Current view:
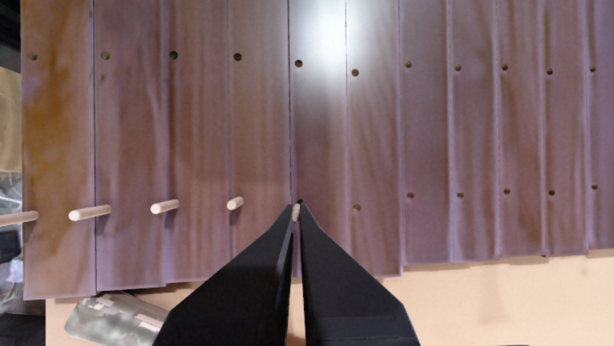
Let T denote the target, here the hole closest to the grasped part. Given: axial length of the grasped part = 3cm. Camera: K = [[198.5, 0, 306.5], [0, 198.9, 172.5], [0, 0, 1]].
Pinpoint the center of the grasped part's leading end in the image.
(297, 207)
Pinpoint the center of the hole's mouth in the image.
(300, 203)
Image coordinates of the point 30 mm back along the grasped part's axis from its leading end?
(296, 216)
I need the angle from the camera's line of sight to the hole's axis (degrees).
9°
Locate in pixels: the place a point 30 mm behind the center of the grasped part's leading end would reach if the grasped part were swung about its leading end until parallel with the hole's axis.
(300, 217)
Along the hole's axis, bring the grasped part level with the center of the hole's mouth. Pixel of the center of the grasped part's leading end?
(297, 207)
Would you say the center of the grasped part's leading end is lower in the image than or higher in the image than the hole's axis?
lower
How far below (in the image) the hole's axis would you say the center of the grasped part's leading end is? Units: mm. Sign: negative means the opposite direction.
2.8
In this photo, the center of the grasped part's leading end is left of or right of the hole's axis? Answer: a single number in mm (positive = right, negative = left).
-2.4
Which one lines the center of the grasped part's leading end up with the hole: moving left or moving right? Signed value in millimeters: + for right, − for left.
2.4
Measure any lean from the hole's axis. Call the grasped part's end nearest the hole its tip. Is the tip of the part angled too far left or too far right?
Too far right
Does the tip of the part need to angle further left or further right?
Further left
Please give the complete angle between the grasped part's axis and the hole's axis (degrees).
4°
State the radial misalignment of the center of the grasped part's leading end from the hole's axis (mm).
3.7 mm
